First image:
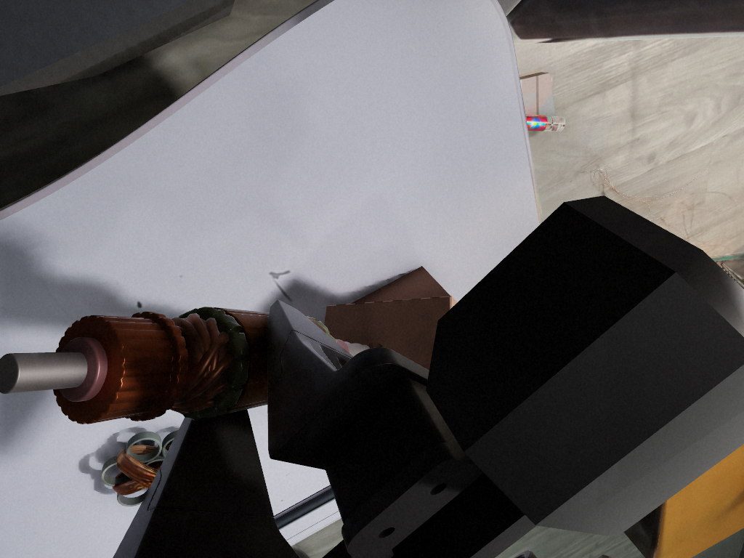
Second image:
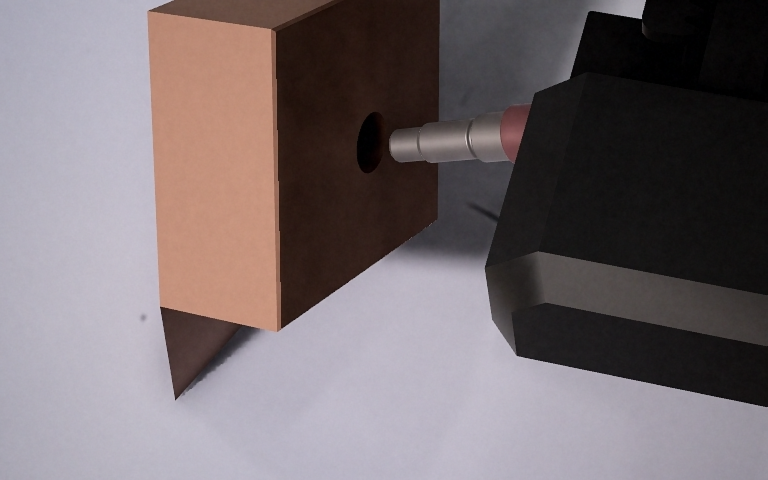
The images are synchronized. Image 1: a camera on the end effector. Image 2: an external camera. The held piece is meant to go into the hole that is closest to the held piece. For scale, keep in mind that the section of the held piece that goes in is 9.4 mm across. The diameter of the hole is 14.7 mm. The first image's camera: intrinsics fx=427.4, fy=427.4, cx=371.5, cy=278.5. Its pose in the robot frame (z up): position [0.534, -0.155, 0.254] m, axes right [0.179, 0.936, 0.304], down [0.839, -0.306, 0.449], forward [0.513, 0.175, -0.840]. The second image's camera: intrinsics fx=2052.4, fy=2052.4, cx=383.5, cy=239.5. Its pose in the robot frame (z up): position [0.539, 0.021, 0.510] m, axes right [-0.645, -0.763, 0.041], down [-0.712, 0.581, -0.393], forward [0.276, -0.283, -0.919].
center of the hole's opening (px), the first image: [373, 355]
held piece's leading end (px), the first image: [364, 351]
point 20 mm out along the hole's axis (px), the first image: [355, 346]
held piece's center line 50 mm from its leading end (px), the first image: [319, 354]
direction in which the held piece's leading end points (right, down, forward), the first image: [0.38, 0.13, 0.91]
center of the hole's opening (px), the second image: [371, 142]
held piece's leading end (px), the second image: [396, 146]
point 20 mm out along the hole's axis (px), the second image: [447, 155]
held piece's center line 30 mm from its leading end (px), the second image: [504, 136]
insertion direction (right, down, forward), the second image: [-0.88, -0.17, 0.44]
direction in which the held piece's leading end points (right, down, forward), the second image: [-0.81, 0.05, 0.59]
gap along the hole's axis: 5 mm
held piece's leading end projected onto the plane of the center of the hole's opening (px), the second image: [376, 142]
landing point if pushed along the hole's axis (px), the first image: [369, 354]
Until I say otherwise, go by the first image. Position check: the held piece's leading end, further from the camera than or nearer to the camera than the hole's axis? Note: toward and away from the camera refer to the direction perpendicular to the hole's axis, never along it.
further
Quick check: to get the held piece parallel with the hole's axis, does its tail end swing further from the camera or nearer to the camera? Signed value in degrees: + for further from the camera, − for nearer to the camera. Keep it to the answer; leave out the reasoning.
11
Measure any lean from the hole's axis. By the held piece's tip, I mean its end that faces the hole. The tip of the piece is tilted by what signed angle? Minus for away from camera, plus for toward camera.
-11°
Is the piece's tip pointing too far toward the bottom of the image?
No
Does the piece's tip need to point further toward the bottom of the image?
Yes
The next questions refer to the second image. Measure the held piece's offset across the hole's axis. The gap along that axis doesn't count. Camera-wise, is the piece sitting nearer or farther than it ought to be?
farther
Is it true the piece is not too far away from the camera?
No
